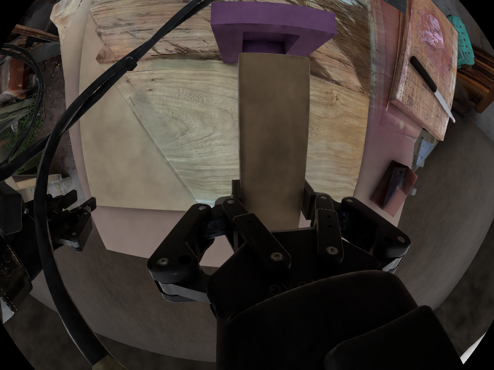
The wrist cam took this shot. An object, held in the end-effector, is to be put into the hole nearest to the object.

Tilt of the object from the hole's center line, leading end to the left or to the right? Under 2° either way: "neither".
neither

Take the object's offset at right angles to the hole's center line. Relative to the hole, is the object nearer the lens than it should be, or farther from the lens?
Nearer

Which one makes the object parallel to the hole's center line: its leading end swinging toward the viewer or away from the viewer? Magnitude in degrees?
1° away

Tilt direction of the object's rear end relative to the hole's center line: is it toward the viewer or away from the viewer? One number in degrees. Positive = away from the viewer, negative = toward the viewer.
1
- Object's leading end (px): [267, 63]
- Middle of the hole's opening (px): [267, 44]
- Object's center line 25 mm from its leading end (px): [268, 91]
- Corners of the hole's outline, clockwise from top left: [242, 31], [301, 35], [284, 55], [242, 54]
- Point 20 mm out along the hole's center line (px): [267, 62]
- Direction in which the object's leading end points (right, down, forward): [-0.01, -0.93, -0.38]
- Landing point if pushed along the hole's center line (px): [267, 32]
